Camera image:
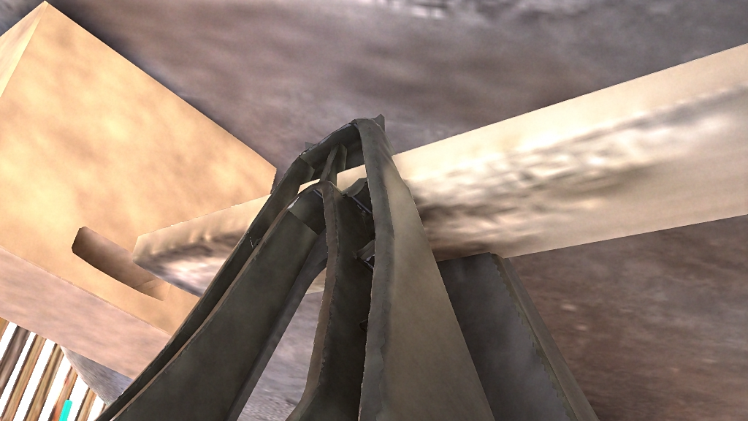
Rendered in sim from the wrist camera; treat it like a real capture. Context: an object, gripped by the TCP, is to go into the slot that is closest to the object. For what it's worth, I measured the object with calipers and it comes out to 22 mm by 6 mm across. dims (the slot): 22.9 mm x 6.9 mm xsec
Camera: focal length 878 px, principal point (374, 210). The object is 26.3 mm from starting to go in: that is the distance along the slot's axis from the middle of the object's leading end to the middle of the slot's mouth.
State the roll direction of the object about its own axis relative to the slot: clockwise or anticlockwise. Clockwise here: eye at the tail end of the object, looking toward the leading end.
Anticlockwise

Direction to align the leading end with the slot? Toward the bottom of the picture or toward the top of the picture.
Up

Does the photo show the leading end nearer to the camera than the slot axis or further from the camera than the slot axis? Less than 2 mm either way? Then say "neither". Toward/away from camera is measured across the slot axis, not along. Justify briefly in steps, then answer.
Leading end at (186, 273), slot at (123, 265)
Gap along the axis ≈ 26.3 mm
Pushed straight in, it lands at (106, 300)
Its miss has a component of 28.4 px nearer to the camera
Scale that way ≈ 4.39 px/mm
Offset = 28.4 / 4.39 = 6.5 mm
So: Nearer

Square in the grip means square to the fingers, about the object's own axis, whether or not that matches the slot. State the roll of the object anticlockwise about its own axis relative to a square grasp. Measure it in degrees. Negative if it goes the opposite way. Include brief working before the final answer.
Across its leading end, its midline runs from (181, 289) to (191, 258)
Square in the fingers, that would run from (179, 288) to (192, 259)
So it's rolled about 8° anticlockwise
So: 8

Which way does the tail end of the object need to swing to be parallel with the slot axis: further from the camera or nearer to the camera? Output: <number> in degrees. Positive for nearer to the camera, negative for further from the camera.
-4

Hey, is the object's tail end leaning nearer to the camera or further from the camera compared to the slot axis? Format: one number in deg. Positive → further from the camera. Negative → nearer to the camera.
-4
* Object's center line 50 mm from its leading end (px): (386, 225)
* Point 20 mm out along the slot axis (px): (182, 243)
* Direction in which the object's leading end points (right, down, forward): [-0.70, 0.18, 0.69]
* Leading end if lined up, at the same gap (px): (202, 235)
